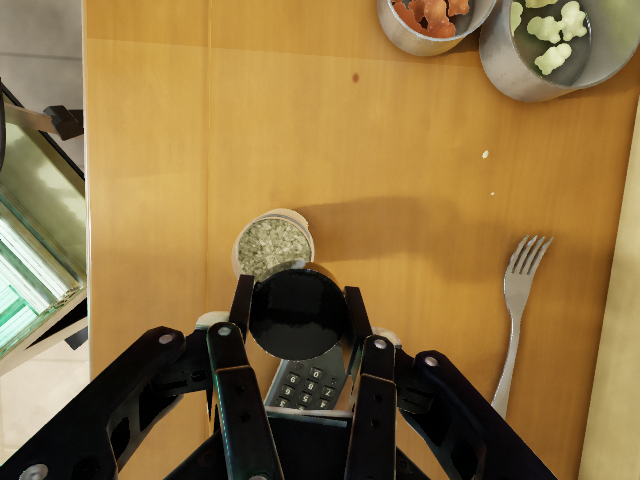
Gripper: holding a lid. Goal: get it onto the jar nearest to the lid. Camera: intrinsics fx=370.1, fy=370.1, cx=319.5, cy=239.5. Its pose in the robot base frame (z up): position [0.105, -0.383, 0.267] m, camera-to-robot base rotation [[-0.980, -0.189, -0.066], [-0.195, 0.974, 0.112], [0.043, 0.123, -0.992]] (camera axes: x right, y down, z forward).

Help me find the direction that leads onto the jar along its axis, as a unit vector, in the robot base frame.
[0.00, 0.00, -1.00]
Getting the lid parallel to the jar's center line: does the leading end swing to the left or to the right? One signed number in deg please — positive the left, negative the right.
-2
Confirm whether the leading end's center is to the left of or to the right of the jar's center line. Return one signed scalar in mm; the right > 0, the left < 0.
12
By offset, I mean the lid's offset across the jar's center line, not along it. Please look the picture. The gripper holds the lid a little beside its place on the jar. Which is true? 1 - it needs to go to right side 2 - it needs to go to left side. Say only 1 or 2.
2
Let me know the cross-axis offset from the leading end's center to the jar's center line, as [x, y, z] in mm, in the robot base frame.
[16.3, -18.2, 0.0]
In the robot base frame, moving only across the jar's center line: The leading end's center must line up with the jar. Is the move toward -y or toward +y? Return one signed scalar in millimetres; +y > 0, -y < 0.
-18
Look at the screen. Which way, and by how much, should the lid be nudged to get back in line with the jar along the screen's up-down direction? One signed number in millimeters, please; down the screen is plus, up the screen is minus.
-21 mm
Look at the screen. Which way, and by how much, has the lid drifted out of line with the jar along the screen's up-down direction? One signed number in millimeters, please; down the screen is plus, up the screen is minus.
+21 mm
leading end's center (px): (297, 305)
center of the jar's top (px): (273, 254)
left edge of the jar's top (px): (237, 255)
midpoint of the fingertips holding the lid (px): (297, 296)
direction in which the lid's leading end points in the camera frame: [-0.08, -0.26, 0.96]
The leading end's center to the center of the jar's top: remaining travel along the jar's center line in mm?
Can't tell exactly from nearly end-on: probably 5 to 25 mm. A side view would help.
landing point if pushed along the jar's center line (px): (298, 294)
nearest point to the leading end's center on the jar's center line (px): (270, 261)
